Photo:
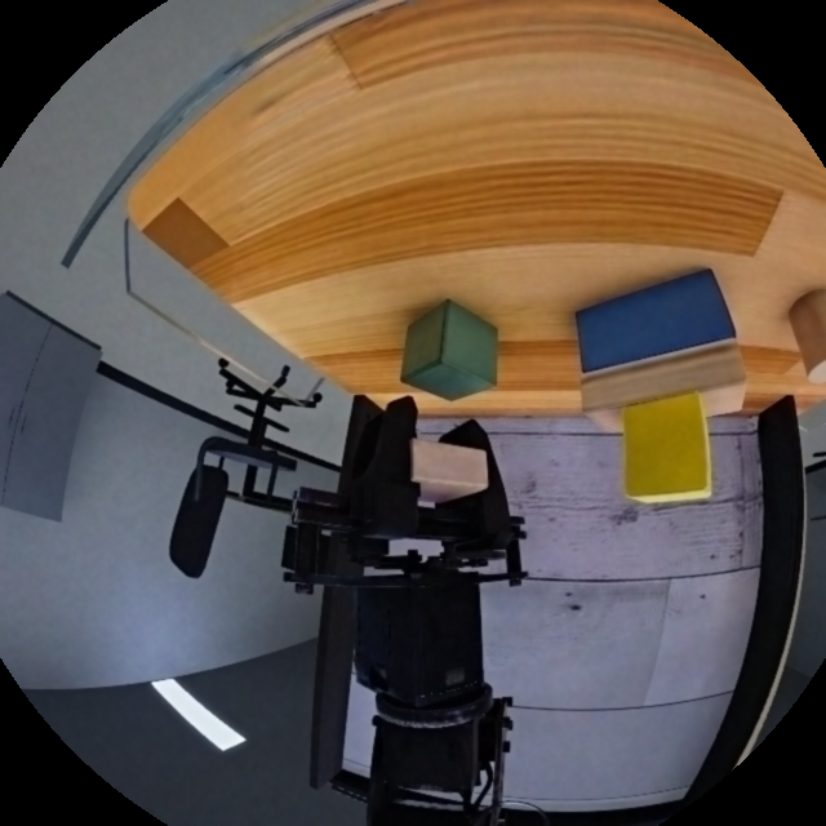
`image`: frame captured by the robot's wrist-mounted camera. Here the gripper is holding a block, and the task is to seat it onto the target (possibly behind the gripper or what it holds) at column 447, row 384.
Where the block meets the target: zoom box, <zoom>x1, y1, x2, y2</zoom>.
<zoom>320, 260, 550, 490</zoom>
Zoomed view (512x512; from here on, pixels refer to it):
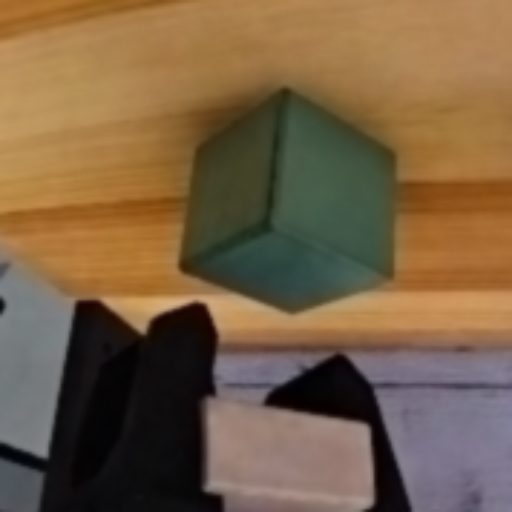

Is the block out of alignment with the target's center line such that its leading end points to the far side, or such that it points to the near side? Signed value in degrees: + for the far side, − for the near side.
9

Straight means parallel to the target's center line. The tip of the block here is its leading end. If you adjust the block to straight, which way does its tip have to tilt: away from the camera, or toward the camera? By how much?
Toward the camera, 9 degrees

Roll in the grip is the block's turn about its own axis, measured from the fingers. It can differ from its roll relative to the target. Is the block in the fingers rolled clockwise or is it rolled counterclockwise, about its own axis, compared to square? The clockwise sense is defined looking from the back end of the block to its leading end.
Counterclockwise

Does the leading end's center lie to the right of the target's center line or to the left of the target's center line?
Left

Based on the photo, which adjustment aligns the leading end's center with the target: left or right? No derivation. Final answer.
Right

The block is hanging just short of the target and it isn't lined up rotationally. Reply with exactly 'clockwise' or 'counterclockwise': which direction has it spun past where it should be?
counterclockwise

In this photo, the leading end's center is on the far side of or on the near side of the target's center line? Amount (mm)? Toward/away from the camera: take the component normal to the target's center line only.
1 mm to the near side

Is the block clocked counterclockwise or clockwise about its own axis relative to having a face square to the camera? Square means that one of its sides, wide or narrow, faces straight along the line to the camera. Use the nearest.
Clockwise
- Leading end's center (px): [250, 436]
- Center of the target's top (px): [283, 278]
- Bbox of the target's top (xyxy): [173, 225, 397, 318]
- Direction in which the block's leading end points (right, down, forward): [0.00, -0.89, 0.46]
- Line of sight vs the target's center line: 67 degrees
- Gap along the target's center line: 31 mm
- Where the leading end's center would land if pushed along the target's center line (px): [267, 275]
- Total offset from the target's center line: 3 mm
